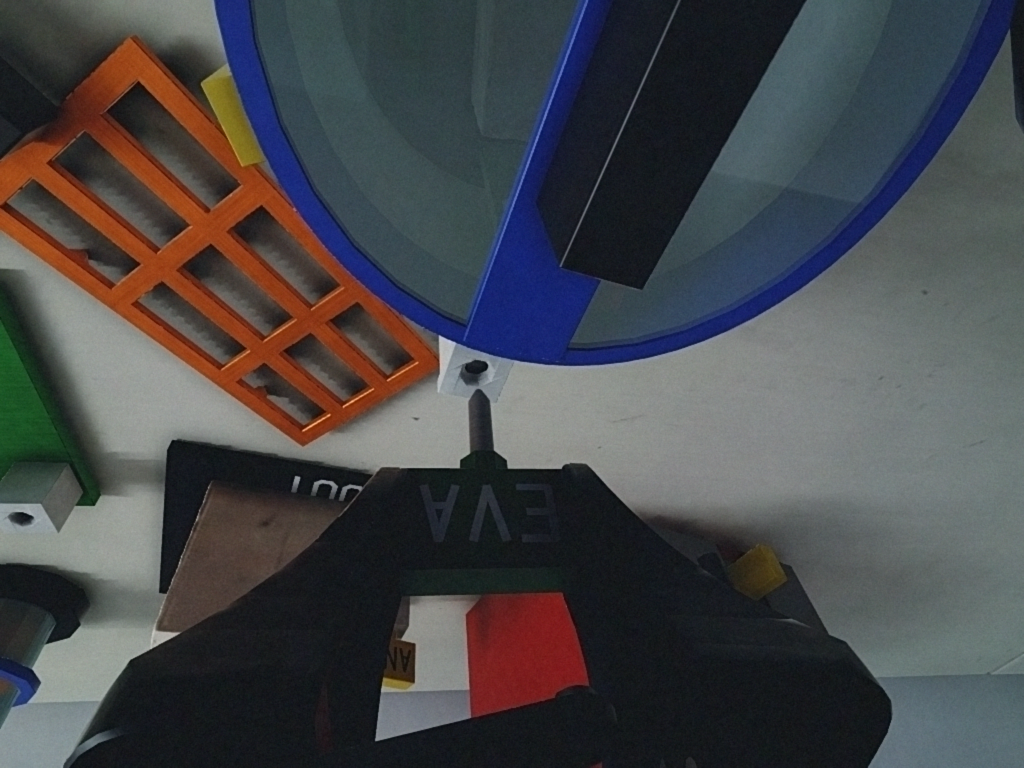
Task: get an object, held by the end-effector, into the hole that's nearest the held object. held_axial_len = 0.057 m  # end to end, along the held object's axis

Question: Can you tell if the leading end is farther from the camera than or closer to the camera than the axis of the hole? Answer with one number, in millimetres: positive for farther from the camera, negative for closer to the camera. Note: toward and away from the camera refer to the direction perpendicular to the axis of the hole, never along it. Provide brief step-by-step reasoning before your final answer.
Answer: Leading end at (478, 391), hole at (477, 373)
Gap along the axis ≈ 7.4 mm
Pushed straight in, it lands at (476, 374)
Its miss has a component of 1.2 px farther from the camera
Scale that way ≈ 2.73 px/mm
Offset = 1.2 / 2.73 = 0.4 mm
=> 0.4
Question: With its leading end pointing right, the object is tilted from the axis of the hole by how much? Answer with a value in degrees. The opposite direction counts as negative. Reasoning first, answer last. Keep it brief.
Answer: Leading end at (478, 391)
50 mm back along its center line: (487, 550)
If it were straight, that would be at (495, 550)
The difference has a component of 7.3 px left
At about 4.89 px/mm, that's 7.3 / 4.89 = 1.5 mm
Its rear end leans asin(1.5 / 50) = 2° that way, so its leading end points right
=> 2
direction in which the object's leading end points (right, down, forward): [-0.08, -0.64, 0.76]
